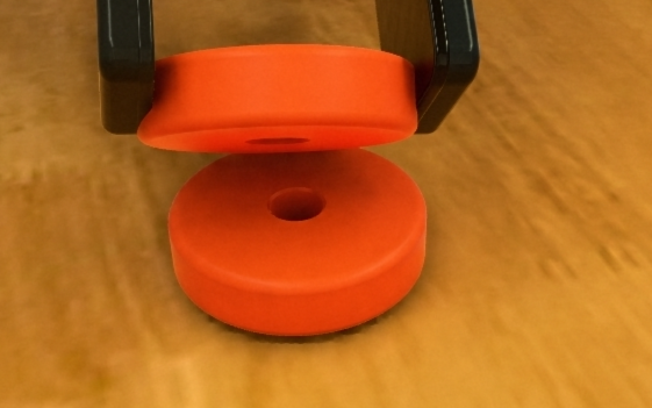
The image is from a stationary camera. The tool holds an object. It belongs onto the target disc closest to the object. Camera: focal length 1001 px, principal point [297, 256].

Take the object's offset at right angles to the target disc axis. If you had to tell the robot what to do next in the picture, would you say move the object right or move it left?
I'd say move it right.
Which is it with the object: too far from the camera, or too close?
Too close to the camera, 3.0 mm.
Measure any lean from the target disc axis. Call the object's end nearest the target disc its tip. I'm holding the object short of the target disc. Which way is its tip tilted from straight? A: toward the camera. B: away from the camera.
A
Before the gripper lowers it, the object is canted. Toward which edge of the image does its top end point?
Right
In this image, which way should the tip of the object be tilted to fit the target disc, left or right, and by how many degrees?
Right, 2 degrees
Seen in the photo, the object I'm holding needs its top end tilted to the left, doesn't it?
Yes
